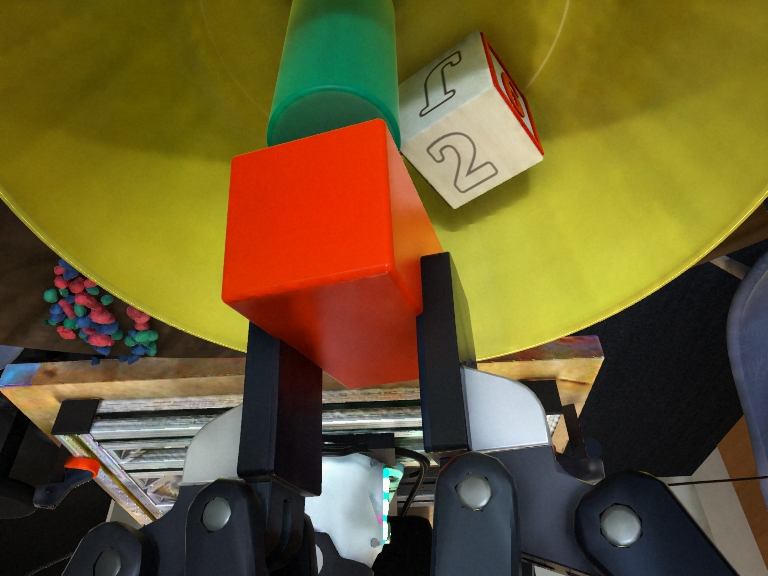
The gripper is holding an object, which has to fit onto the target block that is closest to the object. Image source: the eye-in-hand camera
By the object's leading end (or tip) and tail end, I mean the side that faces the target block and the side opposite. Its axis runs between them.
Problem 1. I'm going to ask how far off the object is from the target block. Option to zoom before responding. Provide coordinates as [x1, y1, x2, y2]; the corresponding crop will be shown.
[80, 0, 540, 460]
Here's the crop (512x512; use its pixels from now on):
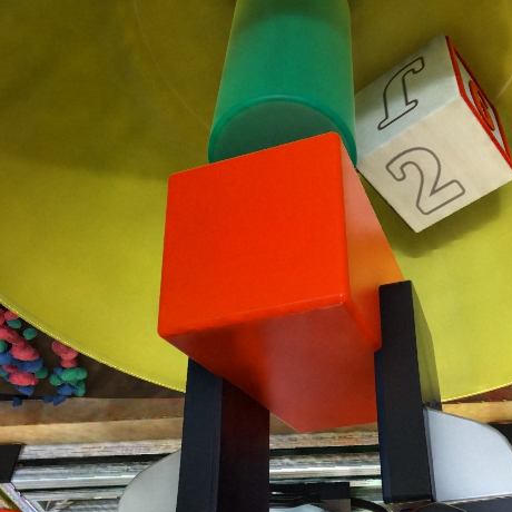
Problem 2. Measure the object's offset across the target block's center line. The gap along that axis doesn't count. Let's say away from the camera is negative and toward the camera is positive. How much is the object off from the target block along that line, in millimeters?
-11.6 mm
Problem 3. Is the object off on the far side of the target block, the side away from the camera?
Yes
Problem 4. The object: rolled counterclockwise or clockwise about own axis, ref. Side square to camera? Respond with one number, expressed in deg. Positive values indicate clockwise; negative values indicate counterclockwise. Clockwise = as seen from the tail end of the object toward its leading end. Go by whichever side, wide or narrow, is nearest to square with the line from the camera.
-17
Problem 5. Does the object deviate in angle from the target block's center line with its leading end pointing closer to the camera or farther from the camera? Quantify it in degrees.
closer, 15 degrees
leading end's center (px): (311, 241)
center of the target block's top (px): (282, 164)
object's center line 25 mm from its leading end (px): (317, 361)
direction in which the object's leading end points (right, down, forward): [-0.06, -0.91, 0.42]
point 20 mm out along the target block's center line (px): (278, 237)
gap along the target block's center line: 8.5 mm
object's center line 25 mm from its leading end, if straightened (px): (310, 343)
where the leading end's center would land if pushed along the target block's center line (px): (311, 212)
